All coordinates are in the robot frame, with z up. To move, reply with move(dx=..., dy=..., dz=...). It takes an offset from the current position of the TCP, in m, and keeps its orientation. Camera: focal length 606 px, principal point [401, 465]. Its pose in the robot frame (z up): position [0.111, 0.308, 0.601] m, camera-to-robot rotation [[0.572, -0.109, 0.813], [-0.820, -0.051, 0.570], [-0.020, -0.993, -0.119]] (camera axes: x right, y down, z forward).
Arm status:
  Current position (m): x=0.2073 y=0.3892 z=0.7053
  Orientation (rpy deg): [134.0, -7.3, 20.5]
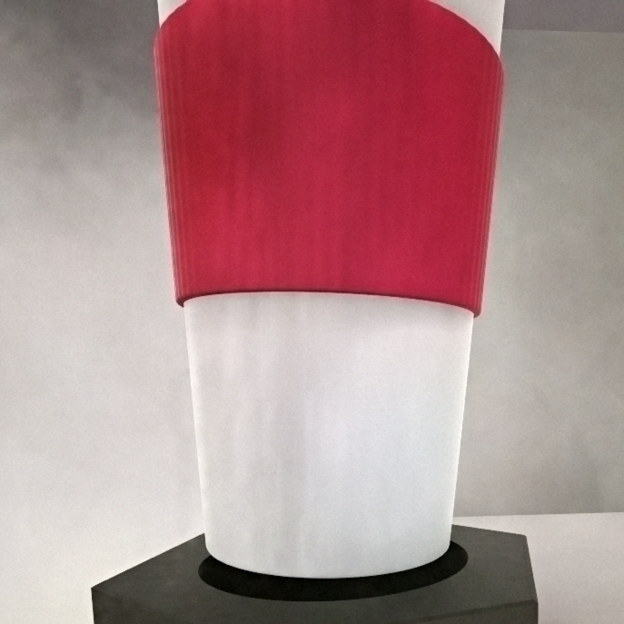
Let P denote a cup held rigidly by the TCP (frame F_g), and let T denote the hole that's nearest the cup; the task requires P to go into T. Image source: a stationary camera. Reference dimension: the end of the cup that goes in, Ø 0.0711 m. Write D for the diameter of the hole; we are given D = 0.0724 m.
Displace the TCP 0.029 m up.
move(dx=0.0000, dy=0.0000, dz=0.0290)
